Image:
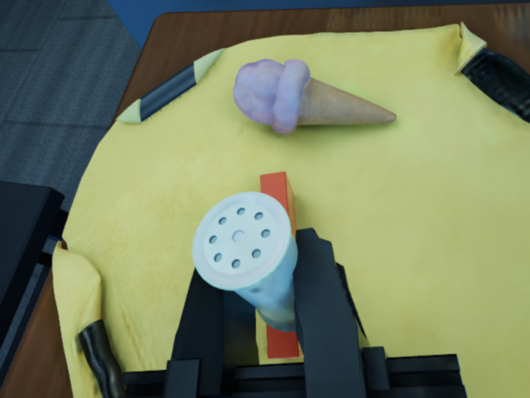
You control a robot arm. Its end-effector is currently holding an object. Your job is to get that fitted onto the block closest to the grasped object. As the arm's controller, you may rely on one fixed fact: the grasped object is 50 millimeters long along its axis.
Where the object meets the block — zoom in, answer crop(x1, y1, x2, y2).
crop(160, 60, 490, 390)
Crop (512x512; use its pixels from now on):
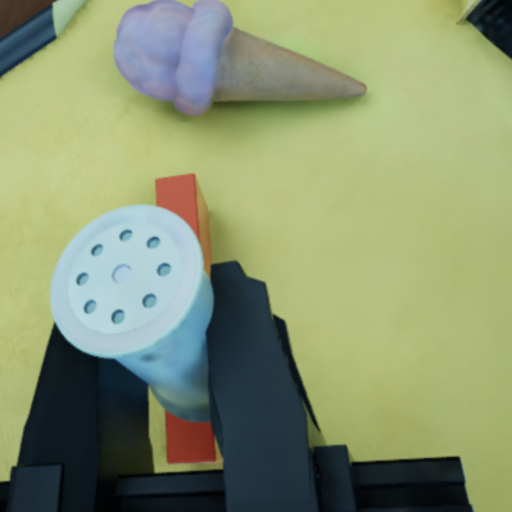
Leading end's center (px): [204, 359]
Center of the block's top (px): [181, 304]
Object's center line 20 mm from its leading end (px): [177, 331]
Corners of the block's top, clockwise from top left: [154, 177], [195, 171], [216, 462], [166, 464]
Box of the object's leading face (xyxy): [147, 302, 264, 423]
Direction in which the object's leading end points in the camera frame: [0.35, 0.50, 0.79]
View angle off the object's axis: 24.3°
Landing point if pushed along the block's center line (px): [217, 373]

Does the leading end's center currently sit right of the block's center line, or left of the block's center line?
Right

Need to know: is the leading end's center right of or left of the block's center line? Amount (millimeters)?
Right, 10.0 mm

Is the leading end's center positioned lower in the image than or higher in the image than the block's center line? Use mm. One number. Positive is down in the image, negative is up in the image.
20.3

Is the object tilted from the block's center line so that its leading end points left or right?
Right

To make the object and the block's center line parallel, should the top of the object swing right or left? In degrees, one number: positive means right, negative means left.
7.4

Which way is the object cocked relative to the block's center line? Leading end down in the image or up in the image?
Down

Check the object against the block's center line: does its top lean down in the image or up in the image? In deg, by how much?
Up, 8.6°
